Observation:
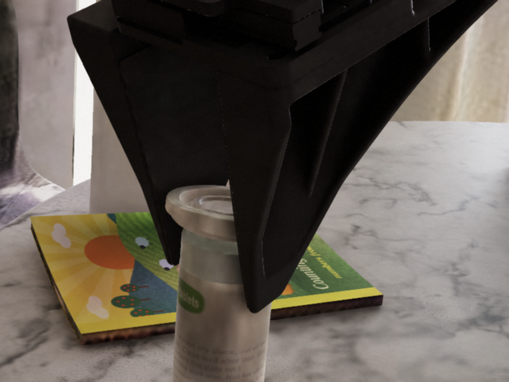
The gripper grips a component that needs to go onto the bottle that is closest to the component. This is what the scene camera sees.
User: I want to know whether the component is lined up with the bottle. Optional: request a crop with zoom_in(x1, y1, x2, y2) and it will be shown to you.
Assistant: zoom_in(110, 110, 310, 310)
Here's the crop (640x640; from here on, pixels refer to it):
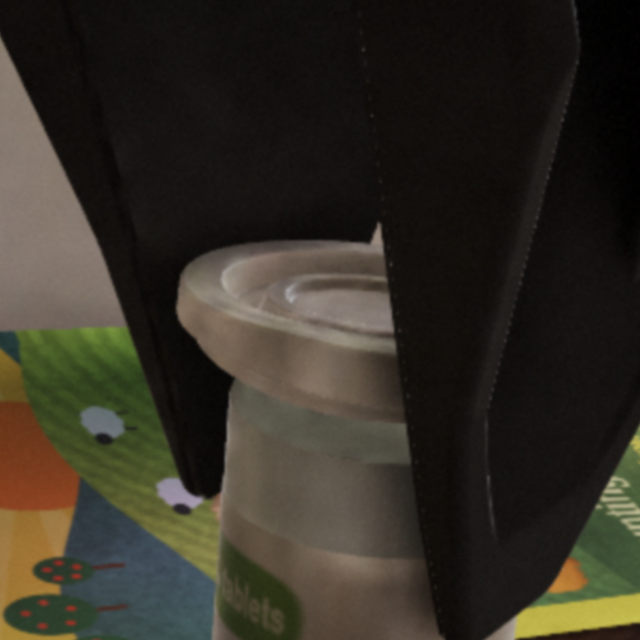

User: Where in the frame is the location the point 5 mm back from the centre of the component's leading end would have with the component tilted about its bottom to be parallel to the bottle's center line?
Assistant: [369, 309]

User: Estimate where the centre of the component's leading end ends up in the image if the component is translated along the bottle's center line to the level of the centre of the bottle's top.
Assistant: [362, 403]

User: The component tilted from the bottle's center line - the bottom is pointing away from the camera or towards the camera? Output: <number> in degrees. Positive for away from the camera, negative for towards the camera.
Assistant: -1

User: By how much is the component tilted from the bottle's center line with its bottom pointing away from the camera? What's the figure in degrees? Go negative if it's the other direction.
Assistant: -1

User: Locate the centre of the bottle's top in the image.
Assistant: [383, 400]

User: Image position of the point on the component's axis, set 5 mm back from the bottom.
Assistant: [372, 309]

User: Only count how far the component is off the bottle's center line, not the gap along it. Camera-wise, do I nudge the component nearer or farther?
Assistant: farther

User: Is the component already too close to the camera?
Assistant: Yes

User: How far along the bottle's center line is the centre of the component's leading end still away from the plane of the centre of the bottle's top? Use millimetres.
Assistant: 4 mm

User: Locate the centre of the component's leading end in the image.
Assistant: [365, 361]

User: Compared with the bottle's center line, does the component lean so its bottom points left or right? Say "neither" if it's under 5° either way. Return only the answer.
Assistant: neither

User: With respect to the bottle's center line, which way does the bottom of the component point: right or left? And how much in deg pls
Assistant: left, 3°

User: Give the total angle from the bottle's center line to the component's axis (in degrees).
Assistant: 3°
